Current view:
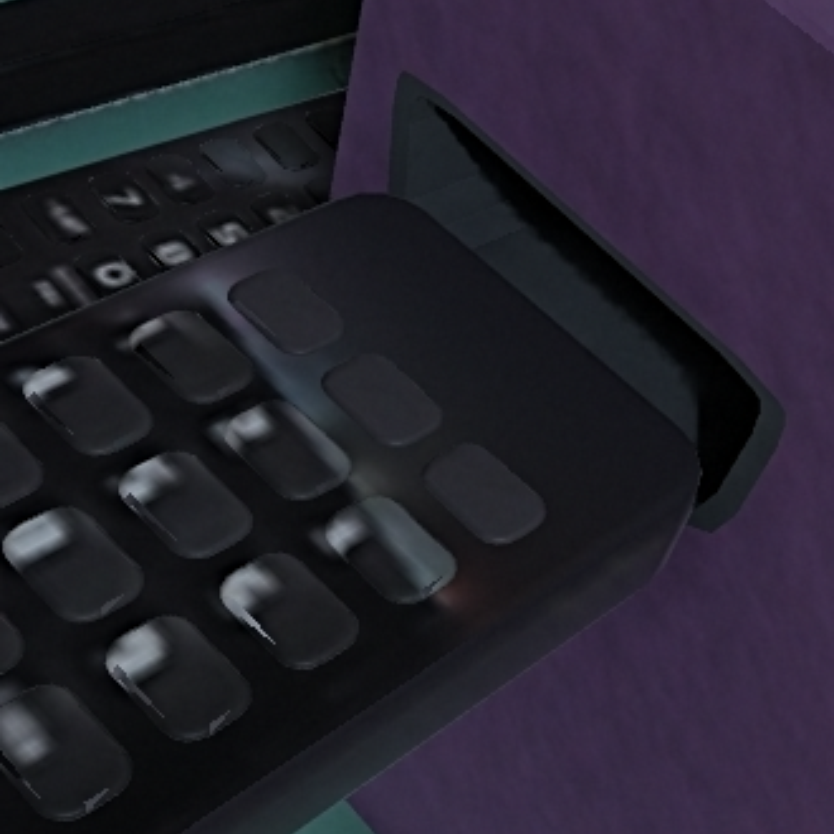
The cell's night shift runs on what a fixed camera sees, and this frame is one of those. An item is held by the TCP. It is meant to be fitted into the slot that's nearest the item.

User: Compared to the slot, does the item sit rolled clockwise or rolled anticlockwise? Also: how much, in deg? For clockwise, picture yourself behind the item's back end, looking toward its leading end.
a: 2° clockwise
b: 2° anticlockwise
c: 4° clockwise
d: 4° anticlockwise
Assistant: b
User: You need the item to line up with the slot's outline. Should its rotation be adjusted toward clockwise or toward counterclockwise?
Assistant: It should be adjusted toward clockwise.
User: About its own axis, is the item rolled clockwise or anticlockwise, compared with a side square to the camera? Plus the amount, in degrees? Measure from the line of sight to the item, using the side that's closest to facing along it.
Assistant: 33° anticlockwise
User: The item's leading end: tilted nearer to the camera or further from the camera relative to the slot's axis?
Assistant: nearer
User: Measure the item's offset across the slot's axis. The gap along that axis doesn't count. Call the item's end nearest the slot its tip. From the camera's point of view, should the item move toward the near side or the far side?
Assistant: Toward the near side.
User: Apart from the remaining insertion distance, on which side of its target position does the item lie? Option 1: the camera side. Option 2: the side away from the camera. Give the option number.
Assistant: 2
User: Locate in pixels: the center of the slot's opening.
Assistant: [562, 307]
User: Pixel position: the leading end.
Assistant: [540, 372]
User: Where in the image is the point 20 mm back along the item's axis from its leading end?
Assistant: [359, 473]
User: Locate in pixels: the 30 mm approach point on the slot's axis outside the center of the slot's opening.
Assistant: [275, 440]
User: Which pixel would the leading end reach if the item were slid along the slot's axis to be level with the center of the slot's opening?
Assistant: [560, 362]
